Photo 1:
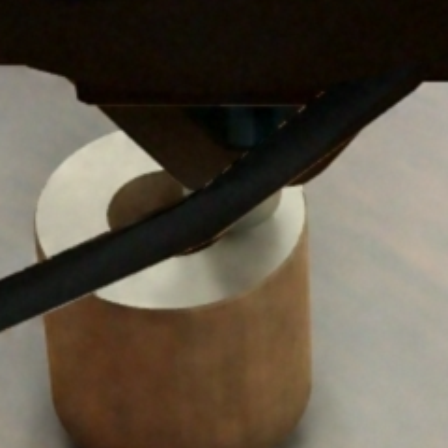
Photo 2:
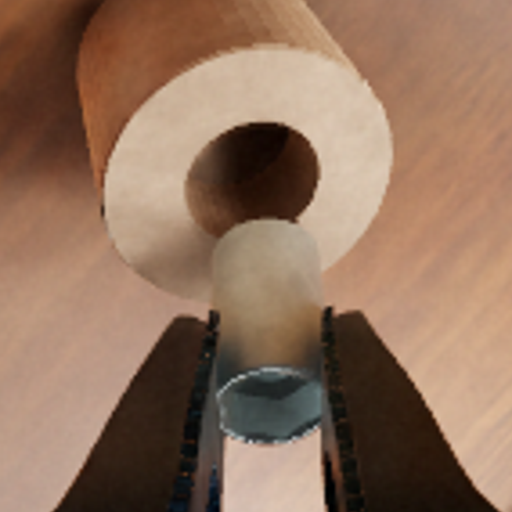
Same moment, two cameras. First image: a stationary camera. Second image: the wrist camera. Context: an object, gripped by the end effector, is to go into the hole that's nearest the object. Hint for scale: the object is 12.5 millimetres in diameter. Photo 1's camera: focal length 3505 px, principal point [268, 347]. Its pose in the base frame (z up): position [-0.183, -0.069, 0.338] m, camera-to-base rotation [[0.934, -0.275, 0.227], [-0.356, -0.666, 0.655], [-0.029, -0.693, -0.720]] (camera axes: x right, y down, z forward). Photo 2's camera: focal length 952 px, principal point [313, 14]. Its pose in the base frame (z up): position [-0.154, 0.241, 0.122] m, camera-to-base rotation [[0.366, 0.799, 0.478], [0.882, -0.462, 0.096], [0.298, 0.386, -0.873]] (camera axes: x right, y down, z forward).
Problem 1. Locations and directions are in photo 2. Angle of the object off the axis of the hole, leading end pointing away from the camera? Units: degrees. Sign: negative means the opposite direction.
-3

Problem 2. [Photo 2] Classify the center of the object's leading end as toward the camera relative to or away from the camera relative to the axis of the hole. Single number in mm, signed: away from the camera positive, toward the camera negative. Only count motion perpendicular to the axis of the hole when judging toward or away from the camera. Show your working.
Photo 2: leading end at [265, 255], hole at [253, 183]
Photo 1: leading end at [232, 191], hole at [170, 212]
Let g be the gap along the axis, d the offset away from photo 2's camera, and s the offset to the right in photo 2
s ≈ -2.0 mm
In photo 2 it looks 8.1 mm out along the axis: 0.59 g + 0.81 d + 0.01 s = 8.1
In photo 1 it looks 7.9 mm across the axis (right is positive): 0.98 d - 0.21 s = 7.9
Solving: g = 3.3 mm, d = 7.6 mm
Final answer: 7.6

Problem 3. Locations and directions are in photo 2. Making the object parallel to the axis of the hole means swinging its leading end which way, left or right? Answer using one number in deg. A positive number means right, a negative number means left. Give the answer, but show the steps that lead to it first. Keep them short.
Leading end at [265, 255]
20 mm back along its center line: [272, 404]
If it were straight, that would be at [318, 379]
The difference has a component of 52.3 px left
At about 10.39 px/mm, that's 52.3 / 10.39 = 5.0 mm
Its tail end leans asin(5.0 / 20) = 14° that way, so its leading end points right
Final answer: -14

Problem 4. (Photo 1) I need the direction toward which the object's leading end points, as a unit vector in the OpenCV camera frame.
[-0.09, 0.51, 0.86]

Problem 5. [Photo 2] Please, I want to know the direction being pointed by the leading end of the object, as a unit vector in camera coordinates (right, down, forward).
[-0.07, -0.51, 0.86]

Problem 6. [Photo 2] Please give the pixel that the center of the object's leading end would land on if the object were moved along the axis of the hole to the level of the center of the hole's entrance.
[258, 238]

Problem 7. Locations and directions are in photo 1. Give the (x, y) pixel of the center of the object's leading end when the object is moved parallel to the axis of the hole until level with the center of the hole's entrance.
[233, 210]
